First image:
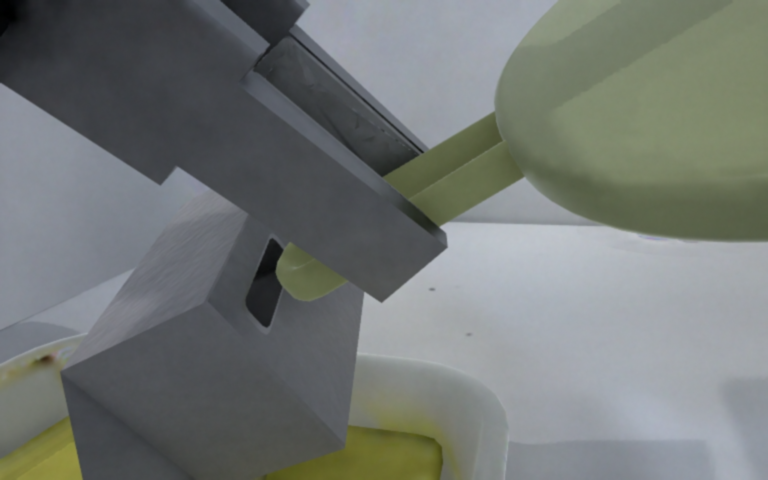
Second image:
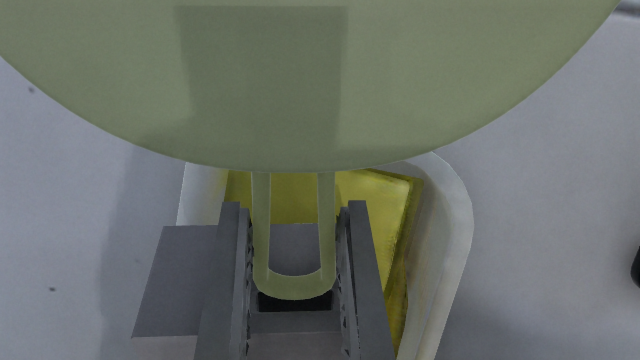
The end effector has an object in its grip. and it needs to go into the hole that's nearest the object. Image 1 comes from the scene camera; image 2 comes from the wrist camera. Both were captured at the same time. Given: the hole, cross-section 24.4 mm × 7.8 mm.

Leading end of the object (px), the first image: [285, 273]
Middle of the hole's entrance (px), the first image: [269, 279]
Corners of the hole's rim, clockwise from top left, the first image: [271, 235], [291, 259], [267, 331], [243, 304]
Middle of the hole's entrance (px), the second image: [295, 300]
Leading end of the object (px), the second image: [295, 292]
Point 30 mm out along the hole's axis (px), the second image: [295, 231]
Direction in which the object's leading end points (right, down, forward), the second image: [-0.03, 0.72, 0.69]
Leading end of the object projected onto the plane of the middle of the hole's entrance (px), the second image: [295, 299]
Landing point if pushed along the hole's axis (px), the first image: [270, 280]
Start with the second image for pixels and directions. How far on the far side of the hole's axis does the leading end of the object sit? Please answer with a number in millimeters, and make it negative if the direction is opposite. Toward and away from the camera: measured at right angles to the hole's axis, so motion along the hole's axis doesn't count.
0.2
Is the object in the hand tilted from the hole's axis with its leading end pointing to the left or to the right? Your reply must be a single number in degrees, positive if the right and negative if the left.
1
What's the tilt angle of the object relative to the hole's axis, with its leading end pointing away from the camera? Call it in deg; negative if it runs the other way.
5
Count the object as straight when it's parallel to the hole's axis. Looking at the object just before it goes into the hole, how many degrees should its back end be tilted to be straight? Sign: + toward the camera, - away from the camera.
-5°
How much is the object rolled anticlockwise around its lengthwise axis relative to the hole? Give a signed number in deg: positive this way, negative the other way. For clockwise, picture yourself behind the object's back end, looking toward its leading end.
-1
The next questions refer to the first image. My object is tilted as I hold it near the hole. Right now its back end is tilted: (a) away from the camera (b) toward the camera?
b
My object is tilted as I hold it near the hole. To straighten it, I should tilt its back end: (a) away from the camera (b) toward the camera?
a
